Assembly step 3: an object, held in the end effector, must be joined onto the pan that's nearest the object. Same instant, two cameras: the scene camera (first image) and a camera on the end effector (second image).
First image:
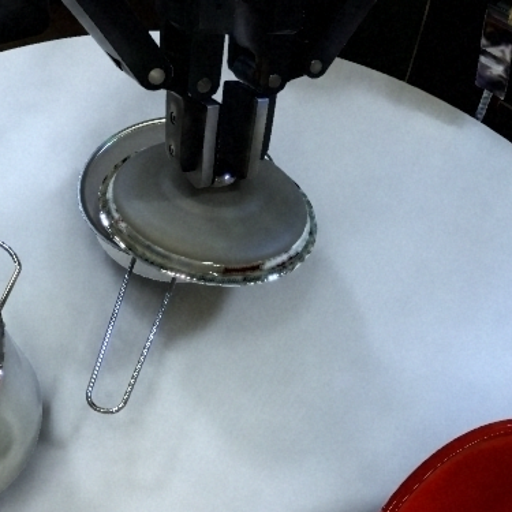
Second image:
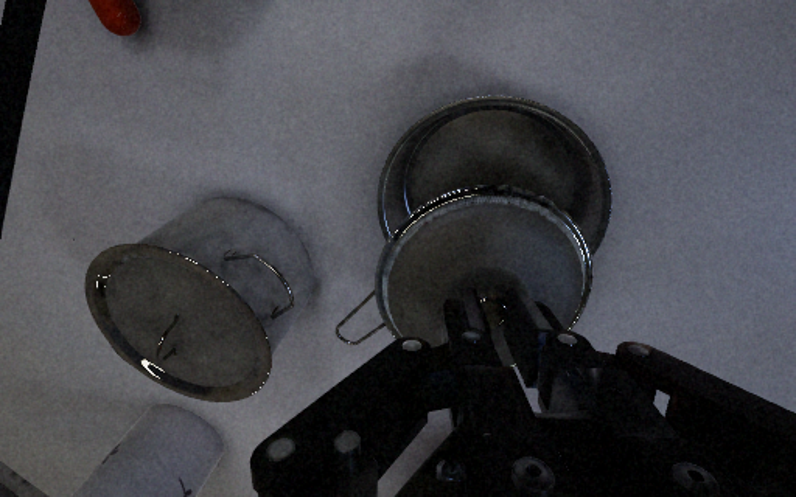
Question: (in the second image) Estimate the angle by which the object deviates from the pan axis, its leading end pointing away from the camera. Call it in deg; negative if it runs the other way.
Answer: 5
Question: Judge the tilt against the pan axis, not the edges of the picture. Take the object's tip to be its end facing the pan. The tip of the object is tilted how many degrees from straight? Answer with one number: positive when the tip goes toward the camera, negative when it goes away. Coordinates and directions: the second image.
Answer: -5°
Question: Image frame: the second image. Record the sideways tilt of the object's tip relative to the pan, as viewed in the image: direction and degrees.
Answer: Left, 11°
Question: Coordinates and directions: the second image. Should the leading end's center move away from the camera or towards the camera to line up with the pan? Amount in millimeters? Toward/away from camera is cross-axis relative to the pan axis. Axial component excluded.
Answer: Towards, 30 mm
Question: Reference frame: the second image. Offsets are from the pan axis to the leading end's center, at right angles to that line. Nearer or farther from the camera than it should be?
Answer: farther
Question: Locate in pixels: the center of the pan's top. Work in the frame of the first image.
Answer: [178, 179]
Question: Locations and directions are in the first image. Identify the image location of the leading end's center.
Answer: [209, 203]
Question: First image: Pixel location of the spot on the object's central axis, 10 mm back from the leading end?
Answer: [213, 185]
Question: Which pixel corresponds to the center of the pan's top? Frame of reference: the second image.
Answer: [486, 214]
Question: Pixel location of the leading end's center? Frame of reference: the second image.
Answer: [481, 288]
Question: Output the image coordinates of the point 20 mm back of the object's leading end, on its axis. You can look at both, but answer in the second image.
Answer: [489, 313]
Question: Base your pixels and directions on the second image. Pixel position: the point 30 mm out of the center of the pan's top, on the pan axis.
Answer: [482, 249]
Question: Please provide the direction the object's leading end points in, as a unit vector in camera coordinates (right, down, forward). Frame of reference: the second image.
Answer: [0.02, -0.43, 0.90]
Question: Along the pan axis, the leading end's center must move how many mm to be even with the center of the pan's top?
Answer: 13 mm
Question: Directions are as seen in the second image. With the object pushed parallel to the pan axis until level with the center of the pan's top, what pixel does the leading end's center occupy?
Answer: [483, 272]
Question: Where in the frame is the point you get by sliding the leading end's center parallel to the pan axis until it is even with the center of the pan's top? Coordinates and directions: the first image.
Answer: [209, 221]
